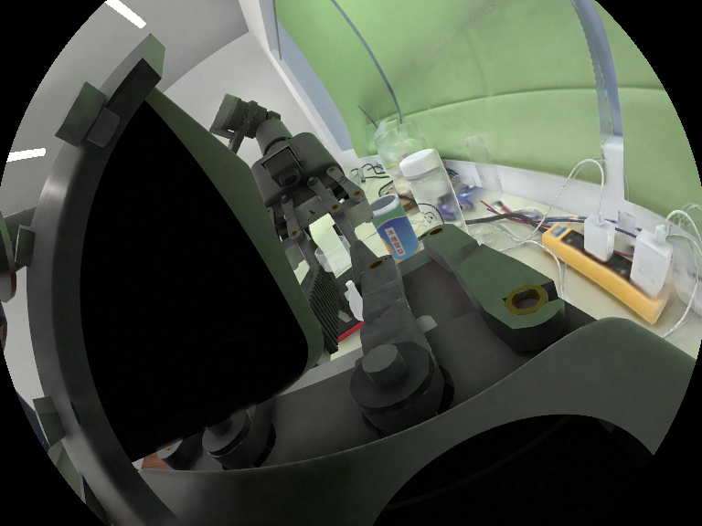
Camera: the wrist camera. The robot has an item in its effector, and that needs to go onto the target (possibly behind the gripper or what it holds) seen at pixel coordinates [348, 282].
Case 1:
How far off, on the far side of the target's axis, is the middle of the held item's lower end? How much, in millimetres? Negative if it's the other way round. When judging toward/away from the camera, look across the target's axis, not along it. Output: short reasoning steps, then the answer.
Leading end at (343, 268), target at (348, 282)
Gap along the axis ≈ 13.4 mm
Pushed straight on, it lands at (354, 285)
Its miss has a component of 5.2 px to the near side
Scale that way ≈ 0.82 px/mm
Offset = 5.2 / 0.82 = 6.3 mm
So: -6.3
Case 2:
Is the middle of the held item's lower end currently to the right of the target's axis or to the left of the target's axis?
right
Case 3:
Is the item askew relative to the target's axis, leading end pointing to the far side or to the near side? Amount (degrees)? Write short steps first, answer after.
If it were straight, the item would be seen about 64° from end-on
It's seen about 63° from end-on
Its tail end leans 64 - 63 = 1° to the near side, so its leading end points to the far side
So: 1° to the far side
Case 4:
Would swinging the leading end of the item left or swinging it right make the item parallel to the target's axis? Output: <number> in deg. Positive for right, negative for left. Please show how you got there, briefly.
Leading end at (343, 268)
10 mm back along its center line: (335, 255)
If it were straight, that would be at (334, 255)
The difference has a component of 1.1 px right
At about 1.78 px/mm, that's 1.1 / 1.78 = 0.6 mm
Its tail end leans asin(0.6 / 10) = 3° that way, so its leading end points left
So: 3
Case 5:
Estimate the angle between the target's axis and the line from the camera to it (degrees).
60
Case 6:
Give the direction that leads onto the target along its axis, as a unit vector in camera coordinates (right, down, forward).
[0.49, 0.75, 0.44]
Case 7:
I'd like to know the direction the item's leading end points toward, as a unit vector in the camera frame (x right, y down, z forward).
[0.43, 0.78, 0.46]
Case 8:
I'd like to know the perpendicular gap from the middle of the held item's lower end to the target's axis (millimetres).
6.7
